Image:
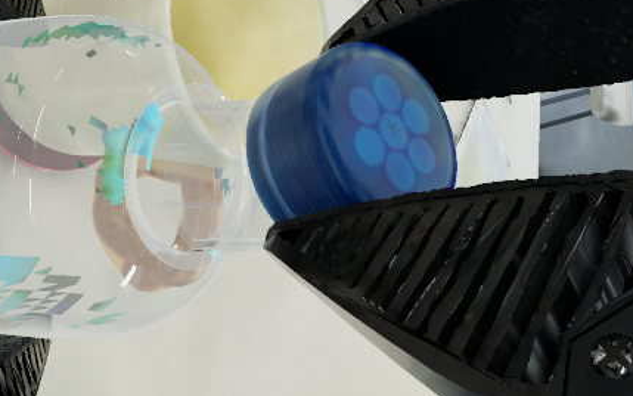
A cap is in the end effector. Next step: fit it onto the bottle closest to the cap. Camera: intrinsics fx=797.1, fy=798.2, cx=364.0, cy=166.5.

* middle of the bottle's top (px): (267, 175)
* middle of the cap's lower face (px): (323, 165)
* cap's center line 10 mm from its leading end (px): (364, 145)
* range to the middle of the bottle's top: 13.1 cm
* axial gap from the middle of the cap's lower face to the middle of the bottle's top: 7.8 mm

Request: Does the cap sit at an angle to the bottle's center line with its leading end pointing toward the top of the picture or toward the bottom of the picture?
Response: down

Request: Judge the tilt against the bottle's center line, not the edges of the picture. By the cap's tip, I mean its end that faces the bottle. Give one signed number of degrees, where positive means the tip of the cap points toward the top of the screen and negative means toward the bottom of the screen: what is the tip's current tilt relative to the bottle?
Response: -17

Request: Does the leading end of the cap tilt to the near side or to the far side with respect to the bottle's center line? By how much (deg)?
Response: far side, 13°

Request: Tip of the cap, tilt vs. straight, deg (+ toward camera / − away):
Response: -13°

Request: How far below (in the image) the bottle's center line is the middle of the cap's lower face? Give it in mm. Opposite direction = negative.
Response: -1.3

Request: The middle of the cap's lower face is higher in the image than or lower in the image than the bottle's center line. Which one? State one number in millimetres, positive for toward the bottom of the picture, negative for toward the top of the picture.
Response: -1.3

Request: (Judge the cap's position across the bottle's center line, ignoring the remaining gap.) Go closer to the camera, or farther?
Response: Closer.

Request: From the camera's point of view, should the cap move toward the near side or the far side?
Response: Toward the near side.
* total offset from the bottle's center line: 5.1 mm
